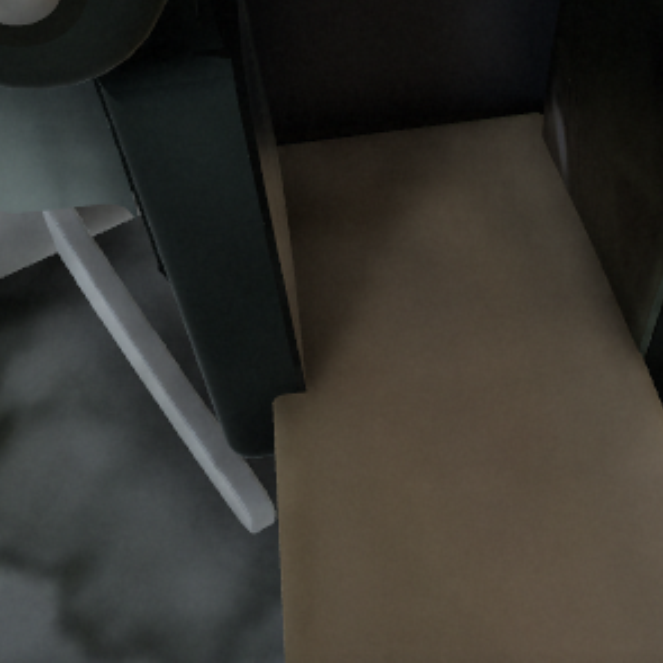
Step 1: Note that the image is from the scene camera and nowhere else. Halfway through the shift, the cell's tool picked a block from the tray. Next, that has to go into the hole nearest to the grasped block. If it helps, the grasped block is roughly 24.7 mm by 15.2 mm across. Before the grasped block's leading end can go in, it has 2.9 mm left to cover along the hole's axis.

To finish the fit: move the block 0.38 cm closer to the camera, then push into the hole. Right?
Not yet. That move goes the wrong way. Move the block 0.38 cm farther from the camera. Then slide it straight in.
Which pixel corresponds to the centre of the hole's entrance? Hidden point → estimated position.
(403, 194)
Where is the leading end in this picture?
(401, 188)
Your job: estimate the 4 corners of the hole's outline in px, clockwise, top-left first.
(262, 144), (549, 112), (528, 238), (279, 263)
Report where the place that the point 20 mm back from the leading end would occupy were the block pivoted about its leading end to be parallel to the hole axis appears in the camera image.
(437, 365)
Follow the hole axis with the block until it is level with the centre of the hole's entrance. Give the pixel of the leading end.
(397, 167)
